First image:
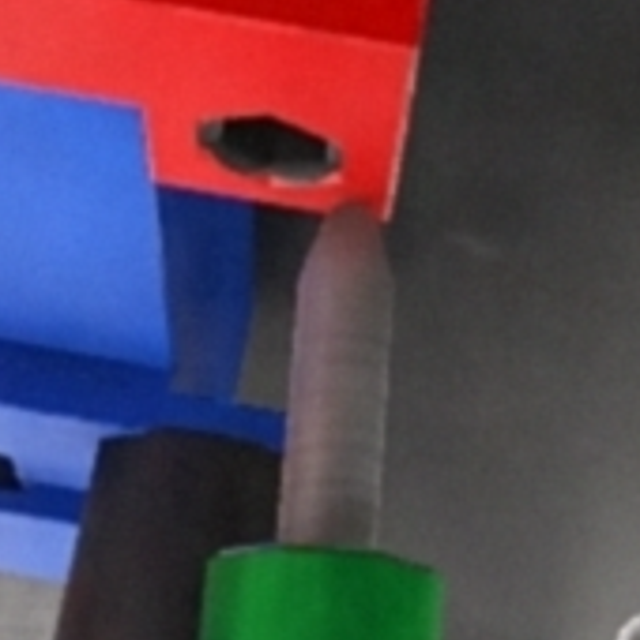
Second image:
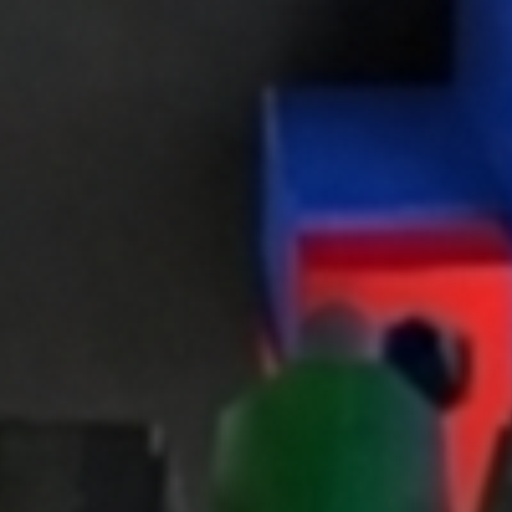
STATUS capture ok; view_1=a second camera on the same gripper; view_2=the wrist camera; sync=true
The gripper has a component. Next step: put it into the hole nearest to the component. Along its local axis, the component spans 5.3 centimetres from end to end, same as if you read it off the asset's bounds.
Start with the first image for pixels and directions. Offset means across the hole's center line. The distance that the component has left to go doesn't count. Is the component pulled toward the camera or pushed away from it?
pushed

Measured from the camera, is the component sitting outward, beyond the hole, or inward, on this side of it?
Outward

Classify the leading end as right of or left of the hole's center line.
right

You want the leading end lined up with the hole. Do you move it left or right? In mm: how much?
left, 6 mm

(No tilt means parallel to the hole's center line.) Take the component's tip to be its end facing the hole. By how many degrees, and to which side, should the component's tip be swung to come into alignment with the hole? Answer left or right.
6 degrees, right

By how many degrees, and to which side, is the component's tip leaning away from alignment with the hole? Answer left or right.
6 degrees, left

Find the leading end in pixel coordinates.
[352, 208]

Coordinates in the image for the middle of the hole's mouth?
[268, 152]

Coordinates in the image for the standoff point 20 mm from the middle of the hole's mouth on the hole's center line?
[204, 453]

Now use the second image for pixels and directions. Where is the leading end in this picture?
[337, 312]

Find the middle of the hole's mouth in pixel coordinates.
[412, 369]

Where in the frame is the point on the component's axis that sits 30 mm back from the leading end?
[332, 495]

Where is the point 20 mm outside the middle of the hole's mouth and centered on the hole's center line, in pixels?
[449, 487]

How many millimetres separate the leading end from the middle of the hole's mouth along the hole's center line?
1 mm

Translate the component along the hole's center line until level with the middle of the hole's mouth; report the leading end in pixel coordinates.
[337, 309]

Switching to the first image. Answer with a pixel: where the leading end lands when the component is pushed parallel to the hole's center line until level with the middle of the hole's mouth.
[353, 200]

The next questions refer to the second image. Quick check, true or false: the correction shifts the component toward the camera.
False
